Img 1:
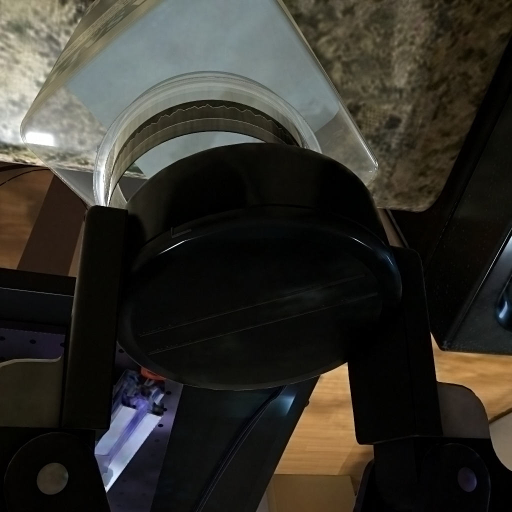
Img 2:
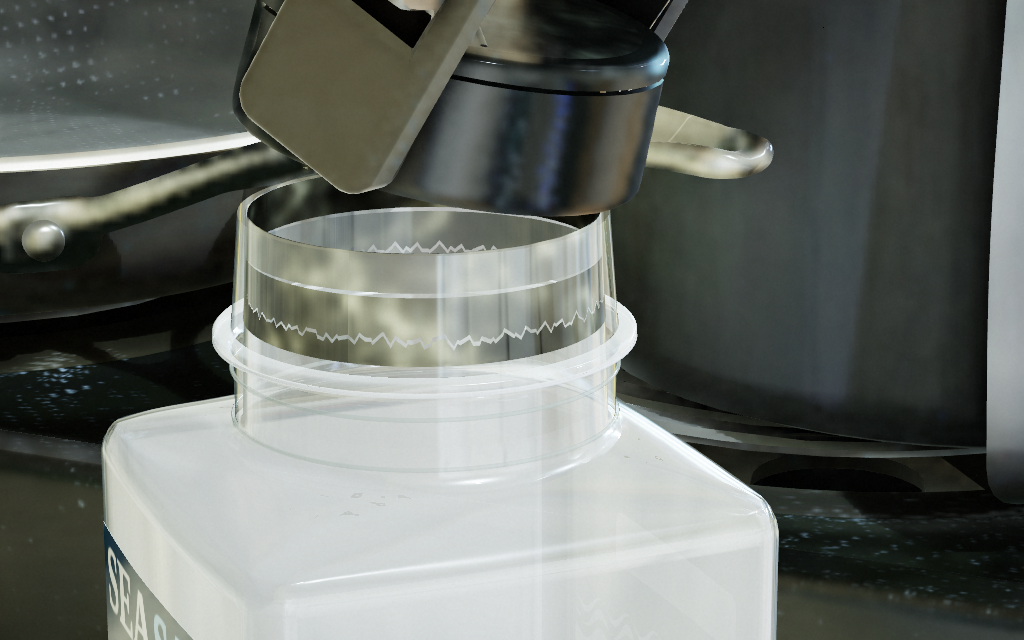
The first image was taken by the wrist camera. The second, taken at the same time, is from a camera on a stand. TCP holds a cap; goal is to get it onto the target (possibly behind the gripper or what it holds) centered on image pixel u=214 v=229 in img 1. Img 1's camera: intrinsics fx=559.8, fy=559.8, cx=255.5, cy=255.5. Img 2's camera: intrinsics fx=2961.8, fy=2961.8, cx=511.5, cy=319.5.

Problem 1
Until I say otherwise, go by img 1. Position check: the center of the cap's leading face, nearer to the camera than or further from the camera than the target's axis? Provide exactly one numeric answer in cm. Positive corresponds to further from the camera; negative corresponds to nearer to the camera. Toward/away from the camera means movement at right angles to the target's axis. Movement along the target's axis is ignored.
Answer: 0.05
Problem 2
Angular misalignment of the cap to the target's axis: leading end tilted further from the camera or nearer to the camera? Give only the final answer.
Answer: nearer
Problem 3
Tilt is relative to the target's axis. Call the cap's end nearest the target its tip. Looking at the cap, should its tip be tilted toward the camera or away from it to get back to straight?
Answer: away
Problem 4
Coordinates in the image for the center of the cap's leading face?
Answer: [248, 246]
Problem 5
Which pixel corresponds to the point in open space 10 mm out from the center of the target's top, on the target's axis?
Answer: [217, 256]
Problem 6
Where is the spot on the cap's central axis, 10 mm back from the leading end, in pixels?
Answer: [253, 283]
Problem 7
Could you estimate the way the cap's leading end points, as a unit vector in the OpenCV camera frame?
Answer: [-0.10, -0.75, 0.65]
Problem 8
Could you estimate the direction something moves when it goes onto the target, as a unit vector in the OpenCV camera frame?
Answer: [-0.10, -0.59, 0.80]
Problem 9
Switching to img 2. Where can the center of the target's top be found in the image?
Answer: [423, 208]
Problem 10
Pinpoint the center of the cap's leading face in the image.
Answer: [435, 145]
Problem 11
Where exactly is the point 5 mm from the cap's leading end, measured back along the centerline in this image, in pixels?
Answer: [443, 109]
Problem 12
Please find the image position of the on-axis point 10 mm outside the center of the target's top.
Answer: [423, 133]
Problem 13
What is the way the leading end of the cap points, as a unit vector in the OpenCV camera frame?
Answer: [-0.21, 0.93, 0.31]
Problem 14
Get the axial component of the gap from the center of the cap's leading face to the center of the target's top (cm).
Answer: 0.69
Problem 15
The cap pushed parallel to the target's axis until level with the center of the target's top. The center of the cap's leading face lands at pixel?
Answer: [436, 196]
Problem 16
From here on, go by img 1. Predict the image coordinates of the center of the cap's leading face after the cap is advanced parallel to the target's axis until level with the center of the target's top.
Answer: [245, 227]
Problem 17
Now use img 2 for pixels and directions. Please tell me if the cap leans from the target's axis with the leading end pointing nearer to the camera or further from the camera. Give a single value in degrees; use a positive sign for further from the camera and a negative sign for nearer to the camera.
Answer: 3
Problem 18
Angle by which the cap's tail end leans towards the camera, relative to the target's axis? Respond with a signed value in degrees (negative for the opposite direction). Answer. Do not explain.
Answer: 3
